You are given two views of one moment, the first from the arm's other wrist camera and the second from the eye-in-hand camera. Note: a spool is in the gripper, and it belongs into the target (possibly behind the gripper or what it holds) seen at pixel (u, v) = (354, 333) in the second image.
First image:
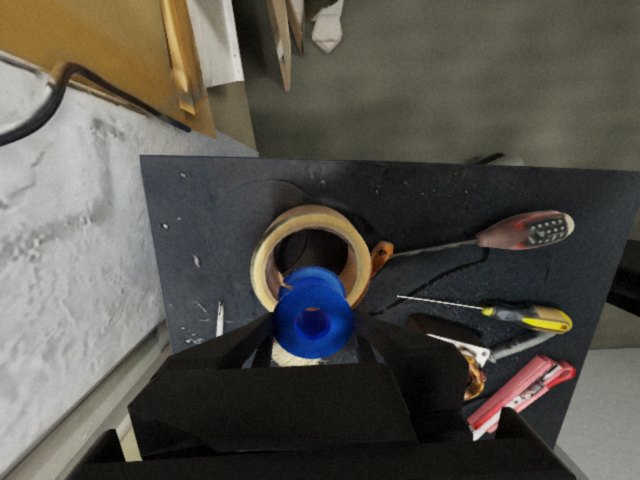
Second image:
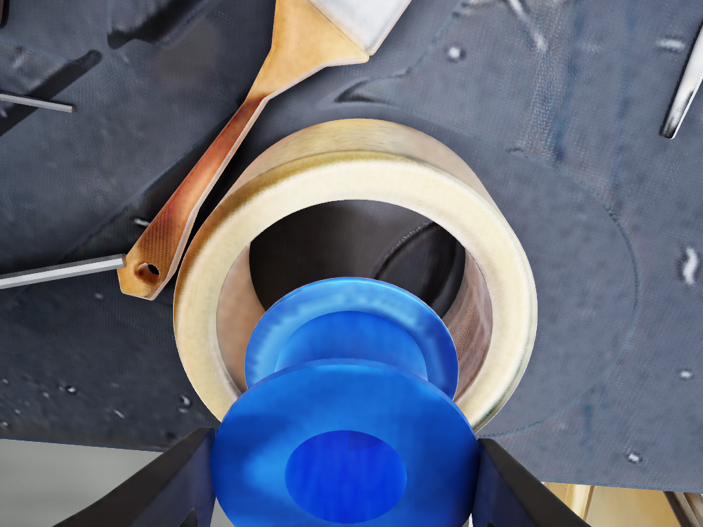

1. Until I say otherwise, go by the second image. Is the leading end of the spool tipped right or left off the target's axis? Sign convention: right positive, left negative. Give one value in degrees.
0.0
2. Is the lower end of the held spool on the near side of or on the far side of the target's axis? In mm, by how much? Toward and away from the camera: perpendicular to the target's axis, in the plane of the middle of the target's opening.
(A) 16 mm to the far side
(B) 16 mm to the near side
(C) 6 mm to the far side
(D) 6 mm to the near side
D
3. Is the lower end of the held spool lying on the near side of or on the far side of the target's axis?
Near side
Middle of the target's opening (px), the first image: [311, 273]
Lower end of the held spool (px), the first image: [312, 297]
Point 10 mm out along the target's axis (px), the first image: [311, 278]
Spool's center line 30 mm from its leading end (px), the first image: [312, 320]
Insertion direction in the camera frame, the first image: [-0.04, -0.28, 0.96]
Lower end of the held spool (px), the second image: [351, 371]
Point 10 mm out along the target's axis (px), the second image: [353, 351]
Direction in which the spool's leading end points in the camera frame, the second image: [0.03, -0.41, 0.91]
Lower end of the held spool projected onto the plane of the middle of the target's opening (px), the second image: [354, 314]
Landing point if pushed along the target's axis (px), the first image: [311, 280]
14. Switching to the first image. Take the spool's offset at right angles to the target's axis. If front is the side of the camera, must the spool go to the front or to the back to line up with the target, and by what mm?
To the front, 6 mm.
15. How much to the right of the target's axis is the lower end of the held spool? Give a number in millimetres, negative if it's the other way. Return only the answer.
0
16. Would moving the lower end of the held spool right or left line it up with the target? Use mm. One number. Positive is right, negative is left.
0
